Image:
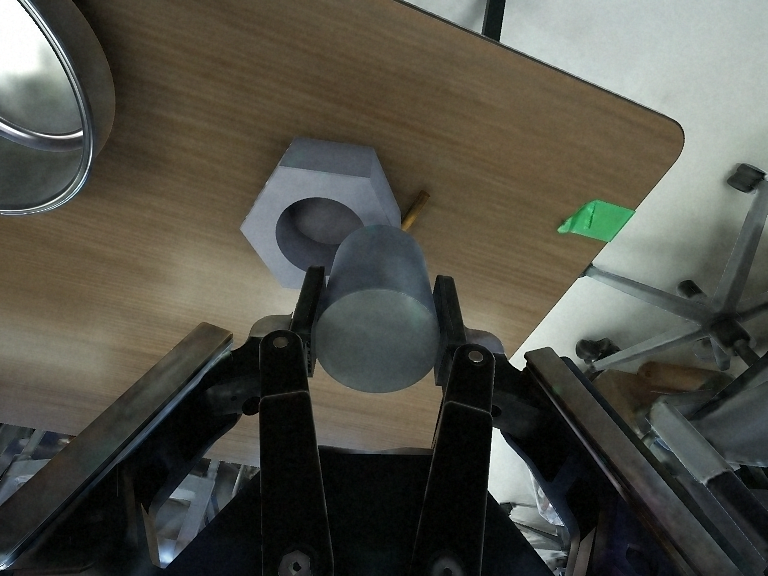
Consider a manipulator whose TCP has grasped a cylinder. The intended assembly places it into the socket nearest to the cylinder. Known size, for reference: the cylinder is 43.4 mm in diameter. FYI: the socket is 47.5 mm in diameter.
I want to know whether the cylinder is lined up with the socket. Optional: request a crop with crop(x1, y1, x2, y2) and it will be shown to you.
crop(210, 130, 580, 500)
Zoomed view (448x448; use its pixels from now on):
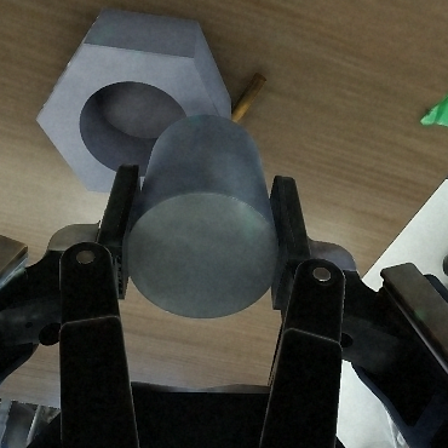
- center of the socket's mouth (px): [135, 132]
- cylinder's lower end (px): [205, 166]
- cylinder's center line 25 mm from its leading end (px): [204, 197]
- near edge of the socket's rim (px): [139, 82]
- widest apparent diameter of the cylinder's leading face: 110 px
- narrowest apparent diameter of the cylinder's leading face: 100 px
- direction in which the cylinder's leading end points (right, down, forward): [0.00, -0.47, 0.88]
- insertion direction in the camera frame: [0.01, -0.63, 0.77]
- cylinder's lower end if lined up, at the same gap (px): [127, 162]
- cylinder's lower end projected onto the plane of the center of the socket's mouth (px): [206, 136]

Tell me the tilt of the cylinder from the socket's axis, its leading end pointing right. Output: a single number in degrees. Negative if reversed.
1.4

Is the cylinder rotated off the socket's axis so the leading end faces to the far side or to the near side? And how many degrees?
far side, 11.2°

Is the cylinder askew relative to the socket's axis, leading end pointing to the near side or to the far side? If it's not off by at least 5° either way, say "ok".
far side
